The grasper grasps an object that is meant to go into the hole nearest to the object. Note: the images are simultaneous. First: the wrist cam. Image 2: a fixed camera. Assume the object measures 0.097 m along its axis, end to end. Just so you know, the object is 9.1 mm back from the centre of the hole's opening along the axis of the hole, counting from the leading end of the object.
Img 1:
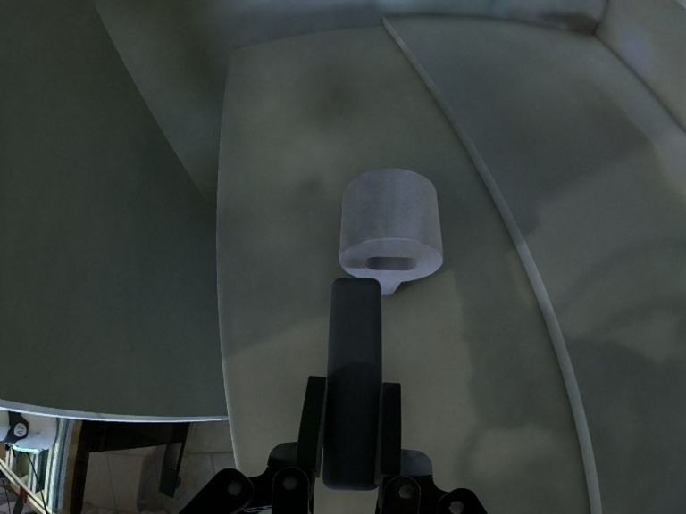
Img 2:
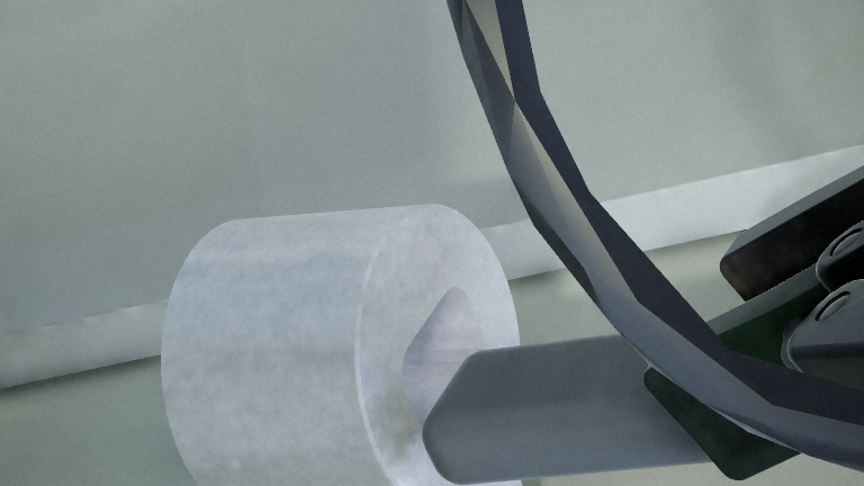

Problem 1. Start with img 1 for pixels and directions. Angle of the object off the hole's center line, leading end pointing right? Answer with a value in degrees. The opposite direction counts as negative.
-1

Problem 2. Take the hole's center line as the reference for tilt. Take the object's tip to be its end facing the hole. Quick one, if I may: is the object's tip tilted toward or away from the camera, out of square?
Away

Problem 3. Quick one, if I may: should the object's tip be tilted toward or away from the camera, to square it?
Toward

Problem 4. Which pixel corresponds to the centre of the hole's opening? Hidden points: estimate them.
[391, 263]

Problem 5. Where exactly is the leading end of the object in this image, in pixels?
[356, 280]

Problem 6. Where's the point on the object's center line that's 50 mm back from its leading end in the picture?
[354, 384]

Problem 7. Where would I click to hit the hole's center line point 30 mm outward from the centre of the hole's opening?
[391, 323]

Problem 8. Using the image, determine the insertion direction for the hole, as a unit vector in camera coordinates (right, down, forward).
[0.05, -0.90, 0.43]

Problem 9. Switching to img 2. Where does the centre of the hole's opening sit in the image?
[444, 358]

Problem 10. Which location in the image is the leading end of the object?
[448, 419]

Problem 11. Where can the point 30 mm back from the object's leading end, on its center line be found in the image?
[610, 402]

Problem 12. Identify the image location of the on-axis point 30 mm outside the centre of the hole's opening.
[602, 351]

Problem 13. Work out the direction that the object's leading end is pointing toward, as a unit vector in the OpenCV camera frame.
[-0.83, 0.13, 0.55]

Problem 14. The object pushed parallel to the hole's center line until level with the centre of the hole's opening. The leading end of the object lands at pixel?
[401, 421]

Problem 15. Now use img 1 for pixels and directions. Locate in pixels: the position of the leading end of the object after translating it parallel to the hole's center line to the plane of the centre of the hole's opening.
[356, 263]

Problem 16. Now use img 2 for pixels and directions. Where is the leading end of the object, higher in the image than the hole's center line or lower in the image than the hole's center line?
lower

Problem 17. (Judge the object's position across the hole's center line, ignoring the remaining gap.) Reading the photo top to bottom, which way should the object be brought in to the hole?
Toward the top
